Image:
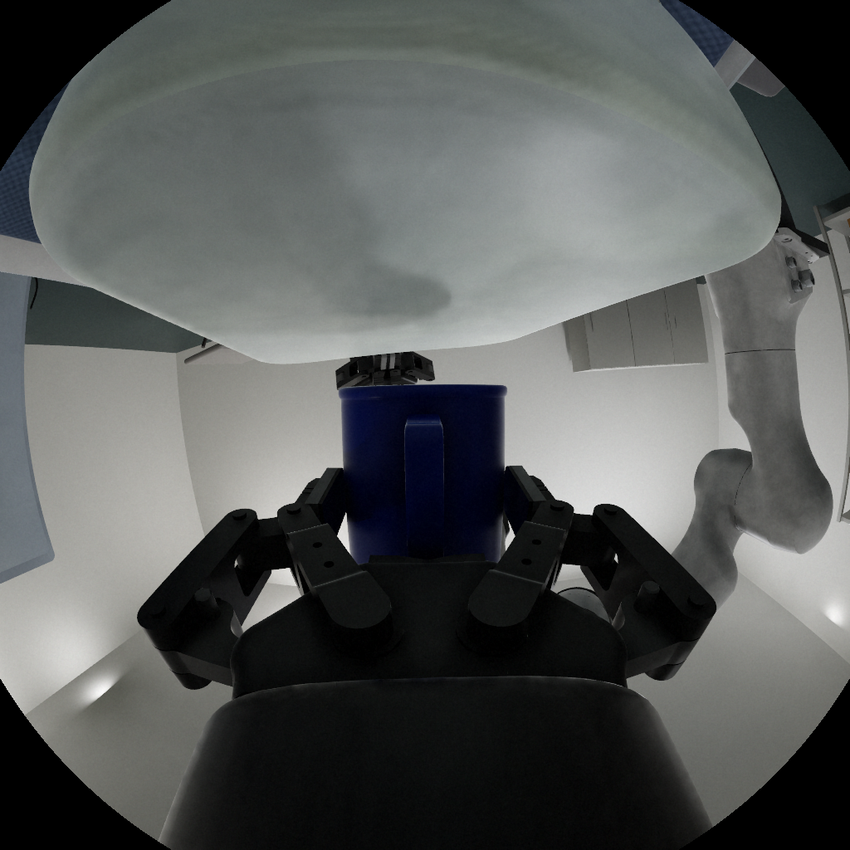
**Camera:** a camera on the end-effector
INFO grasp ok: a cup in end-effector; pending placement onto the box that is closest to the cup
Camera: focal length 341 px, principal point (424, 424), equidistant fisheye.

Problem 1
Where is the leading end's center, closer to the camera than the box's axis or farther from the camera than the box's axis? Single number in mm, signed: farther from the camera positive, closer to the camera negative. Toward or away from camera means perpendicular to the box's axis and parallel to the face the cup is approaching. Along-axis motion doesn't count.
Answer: 7

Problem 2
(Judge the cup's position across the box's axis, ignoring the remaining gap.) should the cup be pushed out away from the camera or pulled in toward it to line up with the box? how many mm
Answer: pulled in toward the camera, 7 mm

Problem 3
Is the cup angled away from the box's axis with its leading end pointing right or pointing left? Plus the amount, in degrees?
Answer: Right, 5°
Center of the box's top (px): (418, 316)
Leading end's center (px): (422, 386)
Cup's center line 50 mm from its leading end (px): (424, 496)
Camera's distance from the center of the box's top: 14.6 cm
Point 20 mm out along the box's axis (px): (423, 363)
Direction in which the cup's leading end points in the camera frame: [-0.01, -1.00, -0.10]
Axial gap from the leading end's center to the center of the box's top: 29 mm
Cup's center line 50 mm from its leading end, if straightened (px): (434, 496)
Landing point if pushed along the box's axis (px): (415, 320)
